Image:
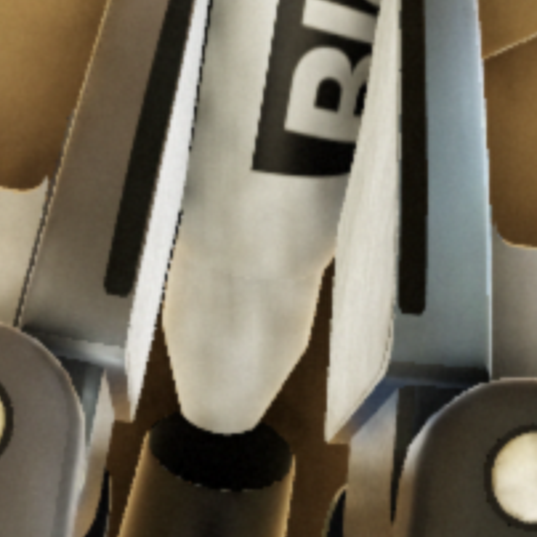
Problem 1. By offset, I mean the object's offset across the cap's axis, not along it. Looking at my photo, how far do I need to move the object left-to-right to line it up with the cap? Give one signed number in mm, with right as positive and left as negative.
+0.8 mm
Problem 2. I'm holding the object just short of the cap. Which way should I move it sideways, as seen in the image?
Right.
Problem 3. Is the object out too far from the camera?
Yes
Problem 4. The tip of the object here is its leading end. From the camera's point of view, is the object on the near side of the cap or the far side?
The far side.
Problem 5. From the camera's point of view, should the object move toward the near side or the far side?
Toward the near side.
